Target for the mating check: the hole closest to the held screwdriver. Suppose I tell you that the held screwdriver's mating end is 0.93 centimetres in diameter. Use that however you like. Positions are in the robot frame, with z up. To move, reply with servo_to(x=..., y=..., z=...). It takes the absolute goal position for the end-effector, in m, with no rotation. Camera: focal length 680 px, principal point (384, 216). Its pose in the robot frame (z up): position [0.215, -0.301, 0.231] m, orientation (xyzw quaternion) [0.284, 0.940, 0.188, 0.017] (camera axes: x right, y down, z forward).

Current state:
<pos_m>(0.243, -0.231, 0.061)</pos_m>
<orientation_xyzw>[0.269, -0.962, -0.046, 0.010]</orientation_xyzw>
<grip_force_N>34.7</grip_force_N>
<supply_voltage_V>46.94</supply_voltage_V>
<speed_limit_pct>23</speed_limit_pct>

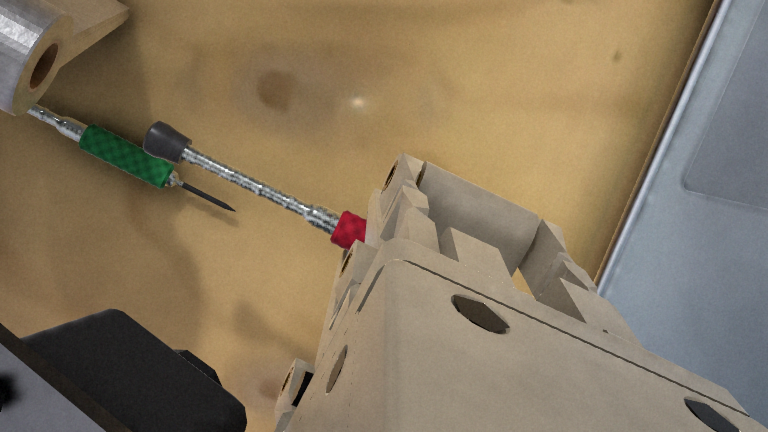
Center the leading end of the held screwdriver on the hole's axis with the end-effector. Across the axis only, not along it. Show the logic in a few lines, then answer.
Now at (0.243, -0.231, 0.061)
Move by (-0.005, -0.003, 0.009)
x: 0.243 - 0.005 = 0.238
y: -0.231 - 0.003 = -0.234
z: 0.061 + 0.009 = 0.070
Final answer: servo_to(x=0.238, y=-0.234, z=0.070)
